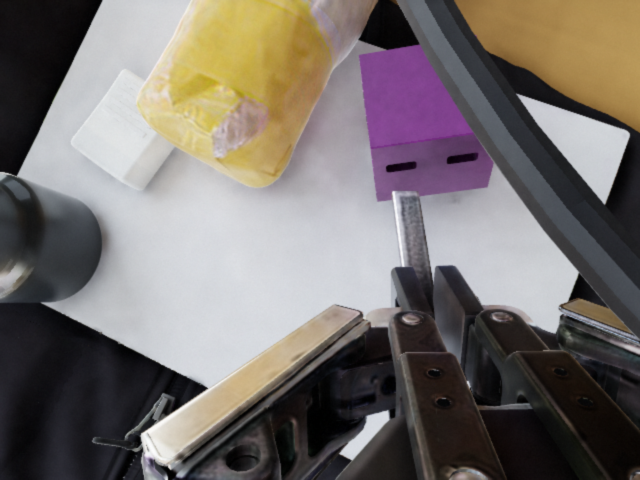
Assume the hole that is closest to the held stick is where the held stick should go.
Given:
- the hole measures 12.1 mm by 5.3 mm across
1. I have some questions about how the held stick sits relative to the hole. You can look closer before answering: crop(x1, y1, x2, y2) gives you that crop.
crop(330, 120, 490, 280)
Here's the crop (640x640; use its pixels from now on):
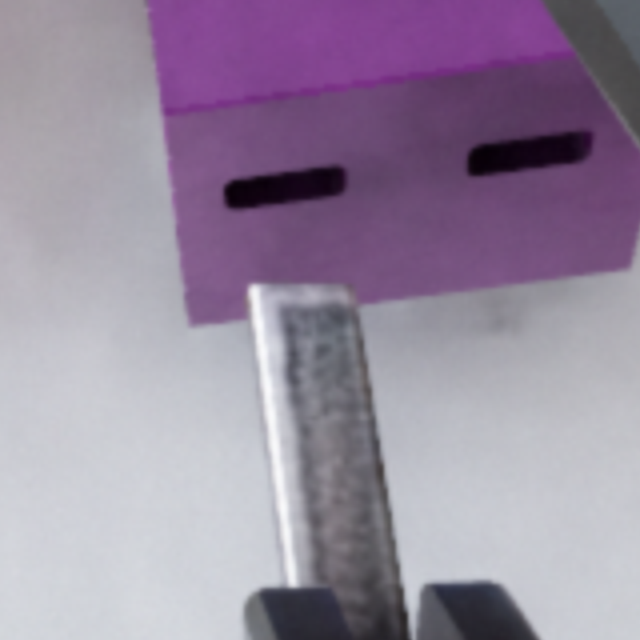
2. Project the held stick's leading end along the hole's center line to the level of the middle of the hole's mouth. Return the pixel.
(285, 200)
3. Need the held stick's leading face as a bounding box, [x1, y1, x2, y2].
[242, 278, 356, 300]
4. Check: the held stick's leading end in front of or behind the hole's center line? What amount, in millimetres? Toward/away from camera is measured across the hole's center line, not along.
behind, 2.1 mm
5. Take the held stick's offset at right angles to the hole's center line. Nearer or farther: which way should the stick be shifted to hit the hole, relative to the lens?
Nearer
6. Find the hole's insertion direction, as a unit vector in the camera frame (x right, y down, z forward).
[-0.05, -0.89, 0.46]
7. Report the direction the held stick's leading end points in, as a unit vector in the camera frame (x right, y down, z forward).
[-0.04, -0.89, 0.45]
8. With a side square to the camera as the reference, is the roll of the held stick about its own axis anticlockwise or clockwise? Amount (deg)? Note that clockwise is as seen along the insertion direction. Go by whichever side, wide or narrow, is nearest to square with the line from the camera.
clockwise, 16°
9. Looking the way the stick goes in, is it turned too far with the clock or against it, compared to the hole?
With it
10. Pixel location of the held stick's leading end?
(298, 289)
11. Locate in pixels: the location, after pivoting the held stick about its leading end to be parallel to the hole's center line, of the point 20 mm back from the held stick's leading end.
(327, 469)
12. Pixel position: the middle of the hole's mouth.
(285, 188)
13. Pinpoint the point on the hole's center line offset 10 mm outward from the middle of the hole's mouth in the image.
(298, 272)
